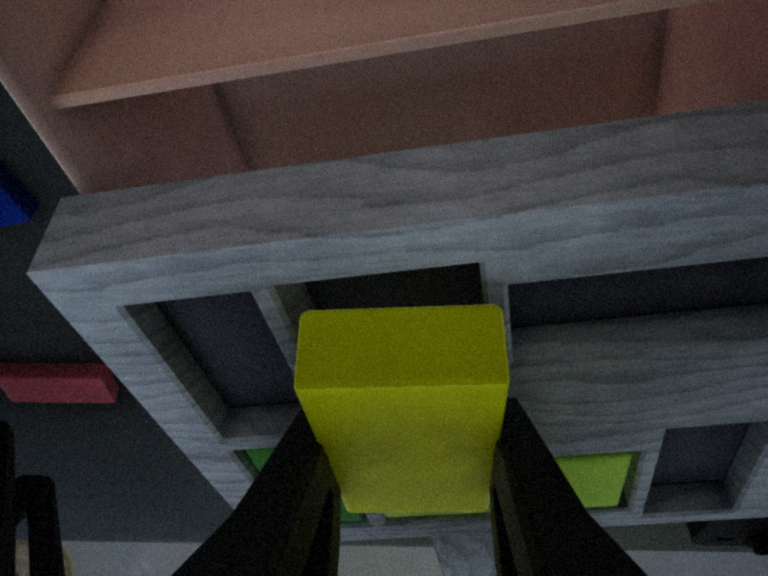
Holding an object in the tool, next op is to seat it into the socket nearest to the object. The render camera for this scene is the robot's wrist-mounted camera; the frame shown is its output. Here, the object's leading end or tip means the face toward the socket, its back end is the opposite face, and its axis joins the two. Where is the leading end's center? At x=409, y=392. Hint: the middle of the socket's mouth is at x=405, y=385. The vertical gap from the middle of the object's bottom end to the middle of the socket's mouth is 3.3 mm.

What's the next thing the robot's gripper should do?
Swing the object's back end 6 deg nearer to the camera, pivoting on its leading end. Twist it 6 deg anticlockwise, as seen from its back end. Shift the object 3.0 mm further from the camera. Then slide it straight in.
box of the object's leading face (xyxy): [298, 300, 502, 452]
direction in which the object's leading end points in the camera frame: [0.01, -0.83, 0.55]
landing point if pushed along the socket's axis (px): x=409, y=376
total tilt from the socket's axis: 6 deg
